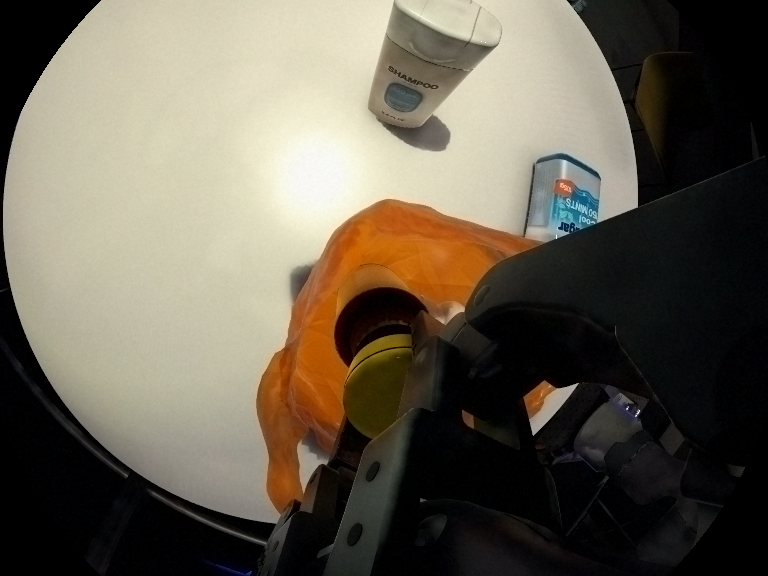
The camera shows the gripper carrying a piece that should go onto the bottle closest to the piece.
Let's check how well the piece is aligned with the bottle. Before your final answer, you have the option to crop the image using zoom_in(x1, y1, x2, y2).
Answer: zoom_in(340, 290, 490, 440)
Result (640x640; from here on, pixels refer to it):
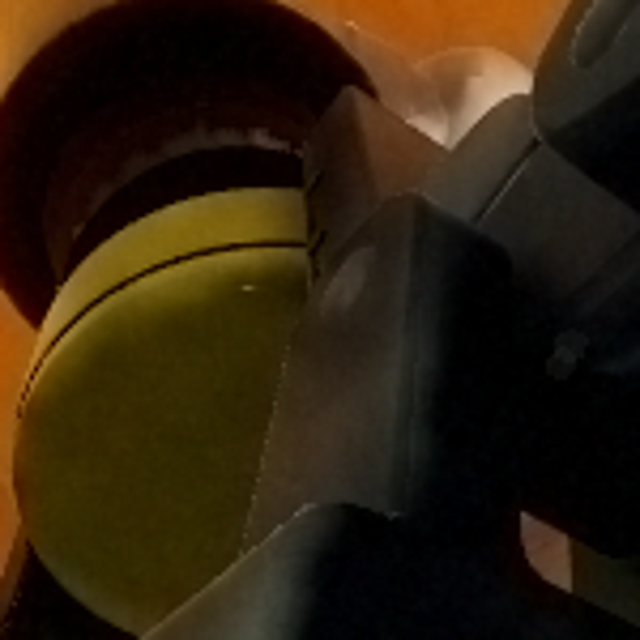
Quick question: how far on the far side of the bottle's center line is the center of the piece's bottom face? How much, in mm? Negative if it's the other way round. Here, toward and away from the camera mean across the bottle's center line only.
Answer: 2.0
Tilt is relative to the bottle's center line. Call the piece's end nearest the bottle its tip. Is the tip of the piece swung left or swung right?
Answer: It's swung right.
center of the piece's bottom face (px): (259,393)
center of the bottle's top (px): (228,300)
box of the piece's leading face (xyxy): [33, 189, 483, 558]
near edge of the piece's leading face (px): (189,199)
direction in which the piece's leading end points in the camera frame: [0.00, -0.25, 0.97]
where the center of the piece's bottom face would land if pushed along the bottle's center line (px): (232,318)
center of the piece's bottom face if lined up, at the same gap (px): (256,374)
